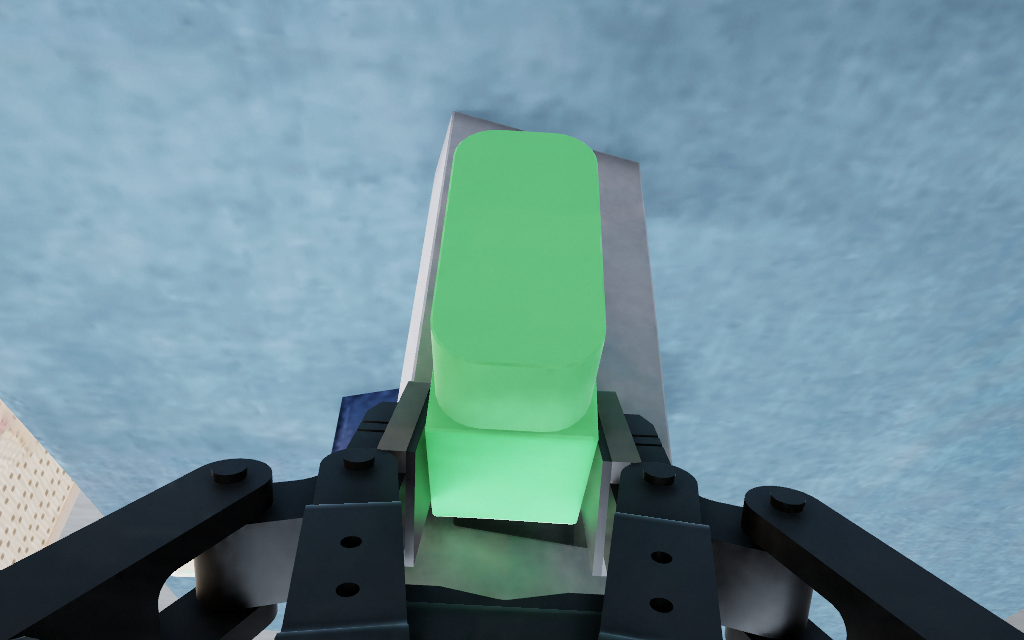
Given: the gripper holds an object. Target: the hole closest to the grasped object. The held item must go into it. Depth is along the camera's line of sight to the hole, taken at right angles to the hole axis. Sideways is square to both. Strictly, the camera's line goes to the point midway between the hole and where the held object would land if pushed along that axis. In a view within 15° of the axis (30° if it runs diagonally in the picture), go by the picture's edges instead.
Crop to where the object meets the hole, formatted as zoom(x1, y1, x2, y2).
zoom(260, 90, 770, 600)
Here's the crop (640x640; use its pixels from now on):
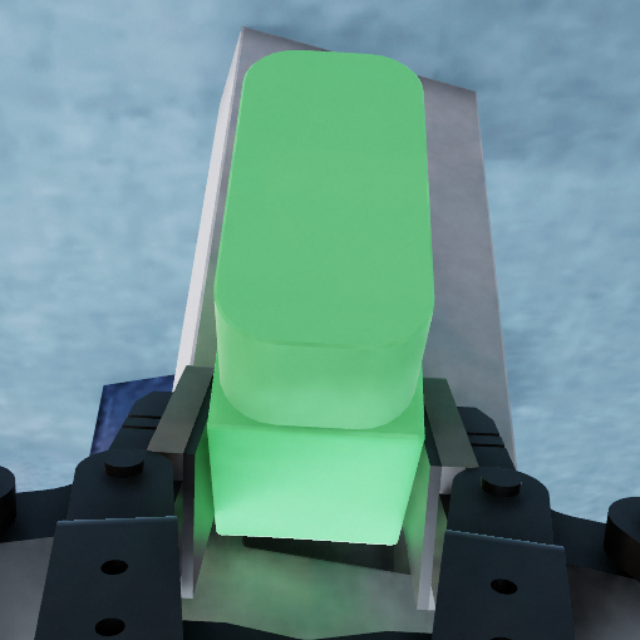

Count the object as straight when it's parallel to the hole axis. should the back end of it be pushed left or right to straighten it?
right

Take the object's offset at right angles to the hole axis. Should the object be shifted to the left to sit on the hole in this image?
No

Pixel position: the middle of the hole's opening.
[336, 406]

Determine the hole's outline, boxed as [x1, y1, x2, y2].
[241, 266, 417, 575]

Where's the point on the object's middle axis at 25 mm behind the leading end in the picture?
[321, 307]

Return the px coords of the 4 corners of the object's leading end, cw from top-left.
[247, 259], [394, 268], [399, 547], [215, 537]

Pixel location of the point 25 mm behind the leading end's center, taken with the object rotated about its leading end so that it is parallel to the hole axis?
[357, 312]

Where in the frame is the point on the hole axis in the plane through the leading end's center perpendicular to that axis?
[344, 393]

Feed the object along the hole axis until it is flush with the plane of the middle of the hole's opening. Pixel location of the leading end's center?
[307, 400]
